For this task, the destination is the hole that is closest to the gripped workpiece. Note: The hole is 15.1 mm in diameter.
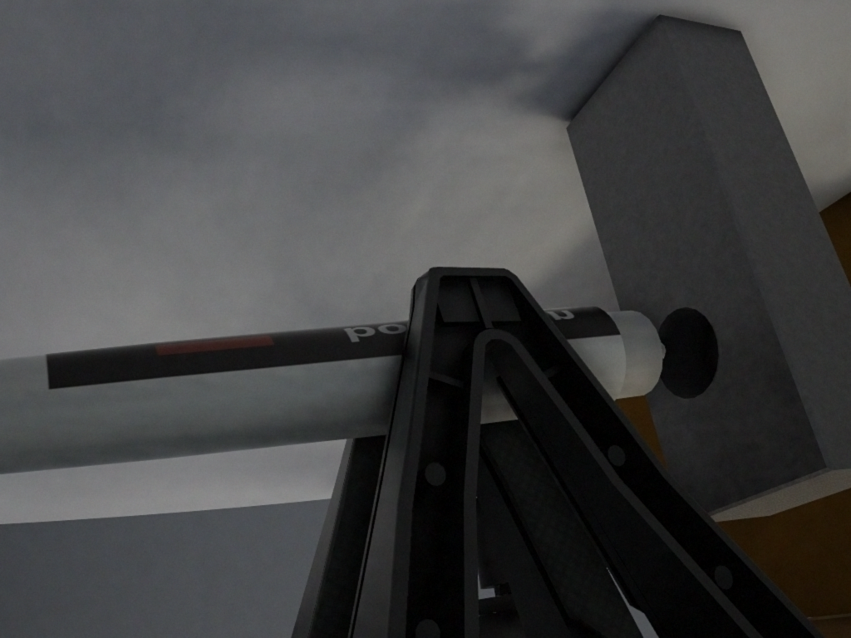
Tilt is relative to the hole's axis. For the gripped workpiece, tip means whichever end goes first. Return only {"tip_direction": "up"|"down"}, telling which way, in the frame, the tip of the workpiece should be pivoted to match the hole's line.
{"tip_direction": "down"}
